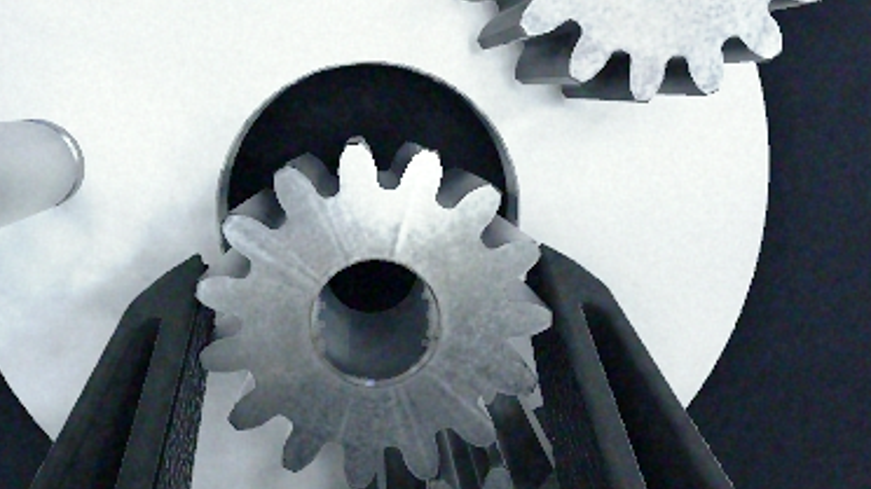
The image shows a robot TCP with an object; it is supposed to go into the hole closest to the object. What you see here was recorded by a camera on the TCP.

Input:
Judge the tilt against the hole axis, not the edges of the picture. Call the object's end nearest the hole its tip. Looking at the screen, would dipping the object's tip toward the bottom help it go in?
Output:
No
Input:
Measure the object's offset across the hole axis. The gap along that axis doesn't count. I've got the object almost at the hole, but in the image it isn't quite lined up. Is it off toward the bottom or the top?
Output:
bottom
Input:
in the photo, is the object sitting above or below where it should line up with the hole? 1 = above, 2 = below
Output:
2
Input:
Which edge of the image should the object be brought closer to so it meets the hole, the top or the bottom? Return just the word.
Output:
top
